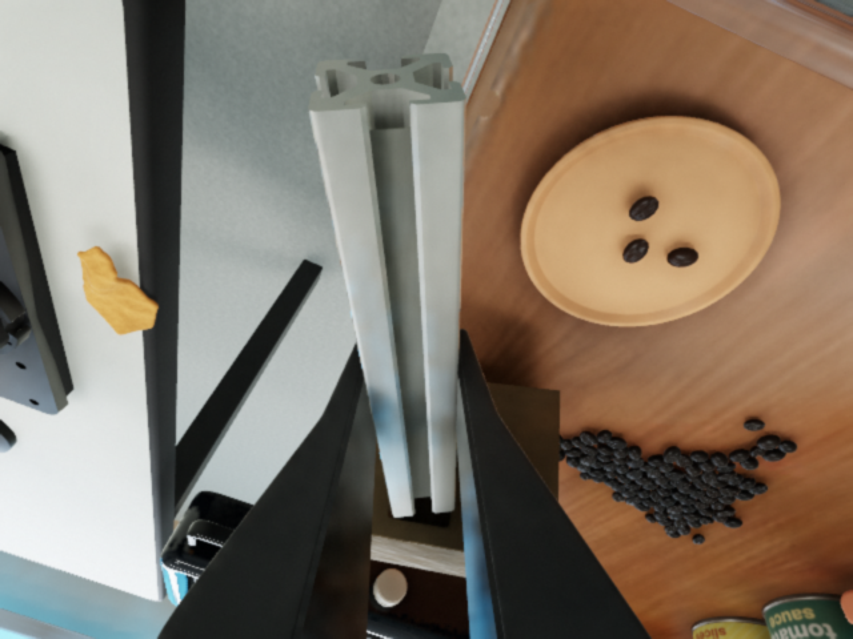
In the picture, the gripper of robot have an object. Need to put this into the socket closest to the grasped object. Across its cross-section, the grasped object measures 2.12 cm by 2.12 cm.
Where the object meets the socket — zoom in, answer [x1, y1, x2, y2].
[270, 330, 490, 550]
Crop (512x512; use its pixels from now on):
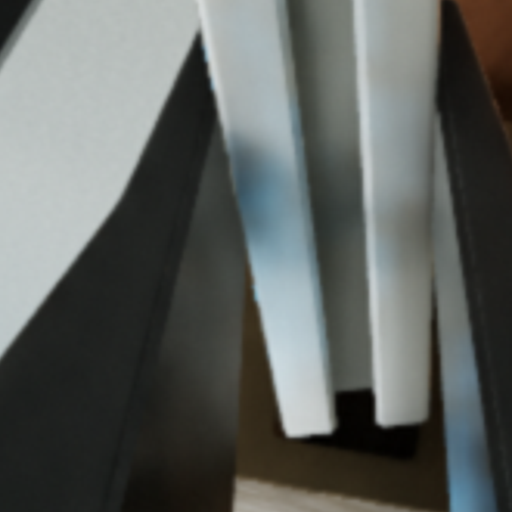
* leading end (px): (350, 359)
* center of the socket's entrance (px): (355, 374)
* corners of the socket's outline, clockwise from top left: (301, 295), (436, 315), (414, 461), (269, 436)
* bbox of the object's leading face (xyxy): [277, 287, 430, 437]
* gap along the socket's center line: 7.5 mm
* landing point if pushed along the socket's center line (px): (355, 375)
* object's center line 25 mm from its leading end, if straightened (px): (330, 296)

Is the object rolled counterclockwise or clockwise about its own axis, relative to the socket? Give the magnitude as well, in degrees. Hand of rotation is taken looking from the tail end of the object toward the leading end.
17 degrees counterclockwise

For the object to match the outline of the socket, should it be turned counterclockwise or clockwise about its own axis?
clockwise

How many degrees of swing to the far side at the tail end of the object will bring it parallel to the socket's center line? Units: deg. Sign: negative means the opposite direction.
-5

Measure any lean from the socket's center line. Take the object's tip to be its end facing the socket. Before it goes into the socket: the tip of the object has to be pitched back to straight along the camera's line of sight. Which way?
Away from the lens
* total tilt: 8 degrees
